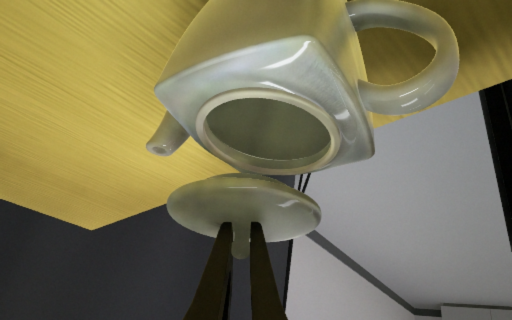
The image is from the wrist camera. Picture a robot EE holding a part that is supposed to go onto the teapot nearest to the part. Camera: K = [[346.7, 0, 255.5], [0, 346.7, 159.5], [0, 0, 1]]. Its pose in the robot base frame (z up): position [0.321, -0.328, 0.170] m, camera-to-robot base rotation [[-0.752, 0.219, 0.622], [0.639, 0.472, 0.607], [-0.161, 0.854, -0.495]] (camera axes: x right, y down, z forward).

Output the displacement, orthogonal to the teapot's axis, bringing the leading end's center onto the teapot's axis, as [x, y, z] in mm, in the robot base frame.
[-21.5, -16.2, 0.0]
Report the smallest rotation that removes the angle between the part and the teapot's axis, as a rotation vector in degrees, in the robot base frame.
[3, 4, 0]
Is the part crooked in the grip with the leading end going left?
no
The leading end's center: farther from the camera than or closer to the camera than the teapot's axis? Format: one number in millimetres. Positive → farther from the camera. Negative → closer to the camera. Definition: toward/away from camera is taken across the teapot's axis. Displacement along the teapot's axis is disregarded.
26.7
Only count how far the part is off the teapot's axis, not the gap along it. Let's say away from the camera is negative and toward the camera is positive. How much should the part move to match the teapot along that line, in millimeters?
+26.7 mm
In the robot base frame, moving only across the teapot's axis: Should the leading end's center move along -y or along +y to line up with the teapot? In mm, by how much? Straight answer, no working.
16.2 mm -y
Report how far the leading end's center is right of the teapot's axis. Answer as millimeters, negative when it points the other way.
-3.6
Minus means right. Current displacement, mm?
3.6 mm
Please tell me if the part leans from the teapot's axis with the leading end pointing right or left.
left
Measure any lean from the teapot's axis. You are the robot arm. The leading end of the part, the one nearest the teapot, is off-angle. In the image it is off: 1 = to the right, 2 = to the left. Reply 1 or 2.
2
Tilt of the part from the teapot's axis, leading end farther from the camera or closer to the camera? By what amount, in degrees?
1 degree farther
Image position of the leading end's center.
x=245, y=196
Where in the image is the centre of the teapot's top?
x=266, y=140
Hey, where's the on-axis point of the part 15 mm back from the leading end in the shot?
x=242, y=233
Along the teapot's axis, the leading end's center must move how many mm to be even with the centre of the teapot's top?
9.2 mm
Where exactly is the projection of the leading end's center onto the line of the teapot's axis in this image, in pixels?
x=261, y=164
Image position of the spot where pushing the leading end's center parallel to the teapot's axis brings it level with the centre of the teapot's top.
x=249, y=175
